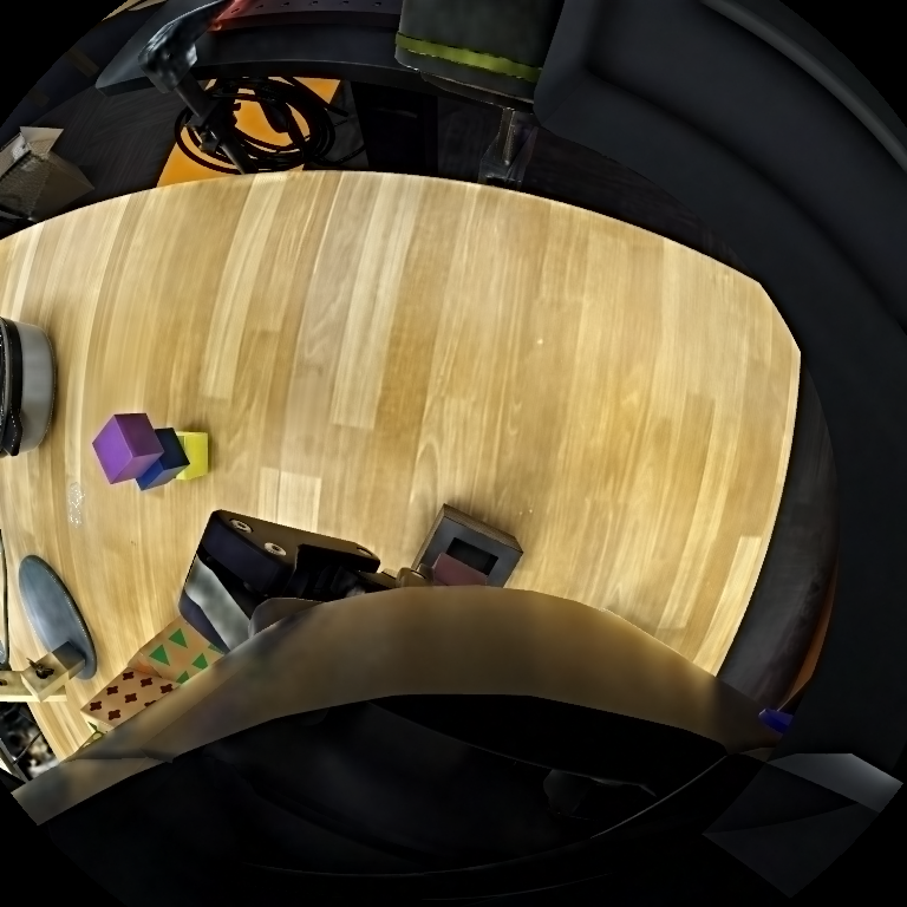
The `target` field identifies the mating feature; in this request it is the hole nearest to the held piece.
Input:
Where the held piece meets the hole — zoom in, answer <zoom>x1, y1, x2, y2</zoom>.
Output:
<zoom>390, 500, 550, 660</zoom>
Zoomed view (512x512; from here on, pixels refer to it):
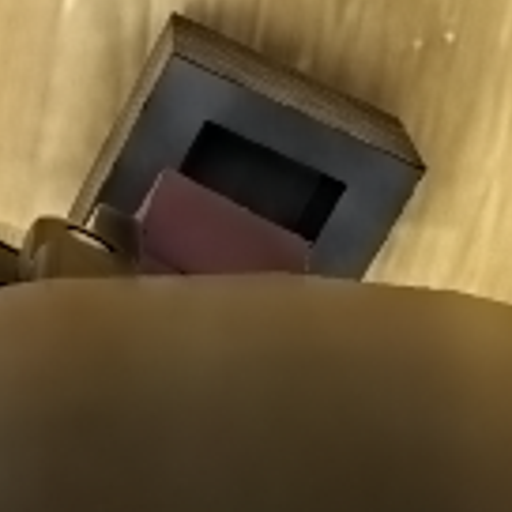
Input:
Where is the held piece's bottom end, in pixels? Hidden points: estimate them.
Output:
(200, 263)
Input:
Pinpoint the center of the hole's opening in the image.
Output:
(241, 218)
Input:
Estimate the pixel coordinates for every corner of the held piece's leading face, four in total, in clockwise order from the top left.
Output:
(165, 164), (311, 241), (233, 355), (94, 282)
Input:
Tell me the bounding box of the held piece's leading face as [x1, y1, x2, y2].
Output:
[94, 164, 311, 355]
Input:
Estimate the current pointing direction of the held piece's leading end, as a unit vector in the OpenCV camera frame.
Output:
[0.14, -0.19, 0.97]
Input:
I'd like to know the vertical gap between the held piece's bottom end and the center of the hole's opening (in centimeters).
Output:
1.25 cm
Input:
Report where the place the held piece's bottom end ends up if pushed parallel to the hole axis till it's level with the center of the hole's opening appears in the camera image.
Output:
(199, 231)
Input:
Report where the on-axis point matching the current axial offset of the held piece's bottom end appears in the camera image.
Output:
(245, 249)
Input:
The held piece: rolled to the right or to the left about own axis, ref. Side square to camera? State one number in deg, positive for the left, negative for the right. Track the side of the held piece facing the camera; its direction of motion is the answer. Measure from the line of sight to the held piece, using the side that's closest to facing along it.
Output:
-13.8
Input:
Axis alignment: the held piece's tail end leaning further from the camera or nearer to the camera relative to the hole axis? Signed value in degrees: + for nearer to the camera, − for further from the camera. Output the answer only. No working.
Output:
-3.8
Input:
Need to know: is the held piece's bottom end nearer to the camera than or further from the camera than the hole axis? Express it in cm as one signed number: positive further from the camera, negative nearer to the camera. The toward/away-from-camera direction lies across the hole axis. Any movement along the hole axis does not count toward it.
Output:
0.18
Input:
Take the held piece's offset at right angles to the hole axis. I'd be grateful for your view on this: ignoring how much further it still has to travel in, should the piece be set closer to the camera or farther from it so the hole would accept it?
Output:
closer
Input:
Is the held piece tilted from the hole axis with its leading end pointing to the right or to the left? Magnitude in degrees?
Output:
Right, 9.9°
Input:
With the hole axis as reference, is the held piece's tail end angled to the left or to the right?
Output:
Left
